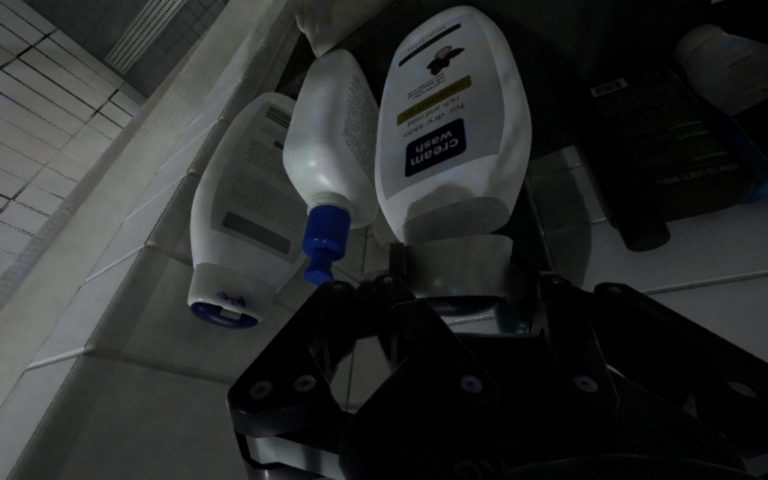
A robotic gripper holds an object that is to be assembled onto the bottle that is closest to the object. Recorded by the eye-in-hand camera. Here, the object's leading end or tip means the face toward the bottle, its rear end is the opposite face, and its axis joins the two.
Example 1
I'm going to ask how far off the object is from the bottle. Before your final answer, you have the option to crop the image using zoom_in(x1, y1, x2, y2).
zoom_in(350, 130, 580, 360)
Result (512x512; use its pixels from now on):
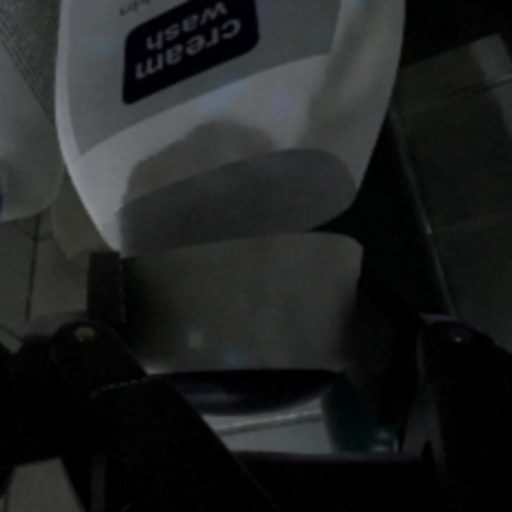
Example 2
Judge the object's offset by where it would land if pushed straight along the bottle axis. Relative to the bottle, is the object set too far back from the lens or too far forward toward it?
Too far back from the lens, 2.4 mm.
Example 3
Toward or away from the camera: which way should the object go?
Toward the camera
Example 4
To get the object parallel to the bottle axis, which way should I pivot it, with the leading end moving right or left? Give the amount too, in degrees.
1.1 degrees left
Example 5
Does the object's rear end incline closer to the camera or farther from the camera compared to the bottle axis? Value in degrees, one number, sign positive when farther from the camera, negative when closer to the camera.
19.8
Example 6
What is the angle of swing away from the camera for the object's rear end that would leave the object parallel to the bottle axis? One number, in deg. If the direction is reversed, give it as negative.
-19.8
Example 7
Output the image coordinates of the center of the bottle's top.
(221, 215)
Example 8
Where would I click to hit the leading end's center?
(223, 260)
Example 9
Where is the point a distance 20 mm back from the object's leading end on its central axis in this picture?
(227, 348)
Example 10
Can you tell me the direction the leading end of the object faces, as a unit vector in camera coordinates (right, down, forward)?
[0.01, -0.97, 0.26]
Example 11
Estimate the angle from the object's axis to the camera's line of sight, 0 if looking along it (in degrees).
76.6
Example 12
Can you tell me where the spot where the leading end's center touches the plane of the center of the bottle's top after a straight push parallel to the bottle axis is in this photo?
(220, 221)
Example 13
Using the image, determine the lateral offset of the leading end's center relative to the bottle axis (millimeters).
2.4
